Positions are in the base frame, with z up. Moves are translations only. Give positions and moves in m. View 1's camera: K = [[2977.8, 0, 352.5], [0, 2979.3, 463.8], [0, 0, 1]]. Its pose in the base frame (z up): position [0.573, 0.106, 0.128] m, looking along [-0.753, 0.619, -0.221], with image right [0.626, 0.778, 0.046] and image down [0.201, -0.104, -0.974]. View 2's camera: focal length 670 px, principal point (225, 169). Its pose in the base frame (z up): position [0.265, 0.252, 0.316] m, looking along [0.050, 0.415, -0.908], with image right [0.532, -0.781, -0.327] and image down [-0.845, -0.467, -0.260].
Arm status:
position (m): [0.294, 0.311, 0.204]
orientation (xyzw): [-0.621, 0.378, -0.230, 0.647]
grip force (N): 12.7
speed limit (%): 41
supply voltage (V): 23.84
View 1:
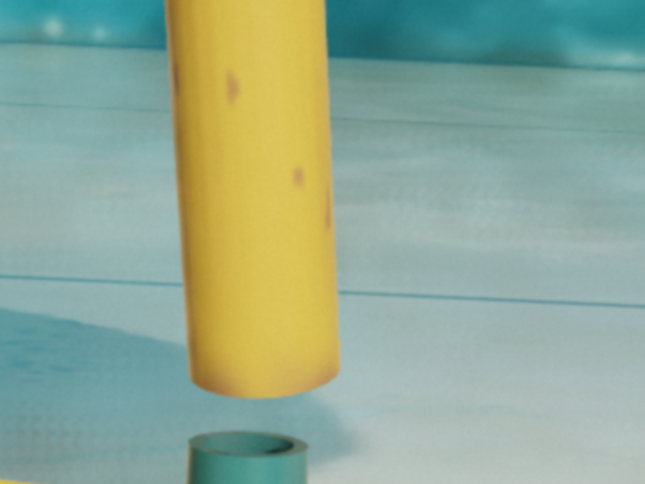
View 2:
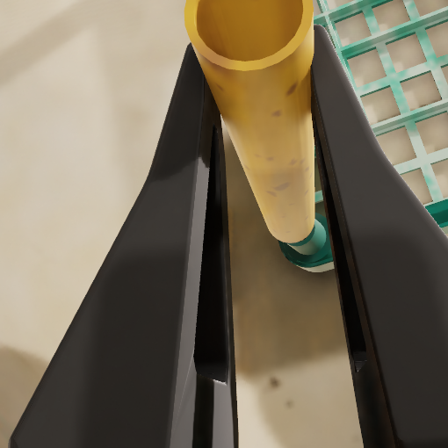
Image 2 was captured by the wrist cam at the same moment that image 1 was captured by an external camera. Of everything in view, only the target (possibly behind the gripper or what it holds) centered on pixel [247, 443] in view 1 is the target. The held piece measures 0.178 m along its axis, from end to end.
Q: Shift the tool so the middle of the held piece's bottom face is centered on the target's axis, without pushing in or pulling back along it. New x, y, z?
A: [0.293, 0.310, 0.204]

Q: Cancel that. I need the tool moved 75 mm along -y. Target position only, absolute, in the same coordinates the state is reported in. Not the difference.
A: [0.294, 0.236, 0.204]
